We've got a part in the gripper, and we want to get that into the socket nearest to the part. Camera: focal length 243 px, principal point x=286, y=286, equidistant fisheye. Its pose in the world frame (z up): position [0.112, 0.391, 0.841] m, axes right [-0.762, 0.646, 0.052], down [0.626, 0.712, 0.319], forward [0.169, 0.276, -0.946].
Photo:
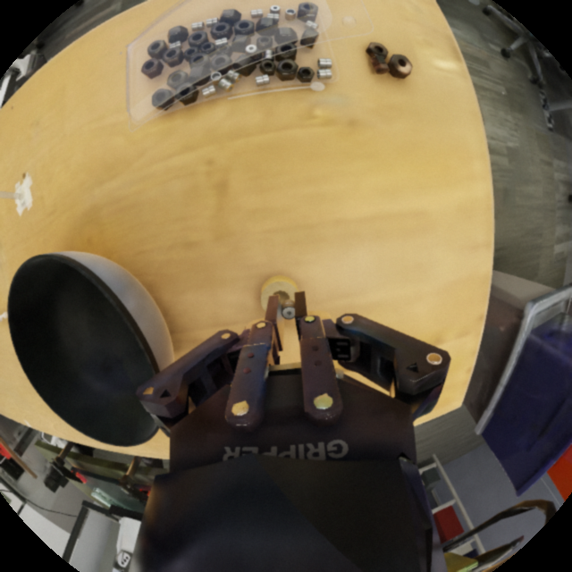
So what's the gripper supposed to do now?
Tilt the part's back end 3° right and 4° toward the camera, pivoting on its leading end. Shift the part 5.8 mm left and 3.9 mm away from the camera. Then guide it straight in.
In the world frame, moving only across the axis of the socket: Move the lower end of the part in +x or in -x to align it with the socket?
+x
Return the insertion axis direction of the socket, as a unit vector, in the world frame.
[0.00, 0.00, -1.00]
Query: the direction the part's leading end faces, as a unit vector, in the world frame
[-0.08, -0.02, -1.00]
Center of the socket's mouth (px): x=280, y=299
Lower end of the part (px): x=288, y=306
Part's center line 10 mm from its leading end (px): x=289, y=313
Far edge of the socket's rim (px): x=281, y=308
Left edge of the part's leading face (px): x=281, y=306
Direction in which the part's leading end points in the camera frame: [0.00, -0.38, 0.92]
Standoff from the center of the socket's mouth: 22.8 mm
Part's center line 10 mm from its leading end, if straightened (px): x=289, y=312
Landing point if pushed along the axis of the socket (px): x=287, y=294
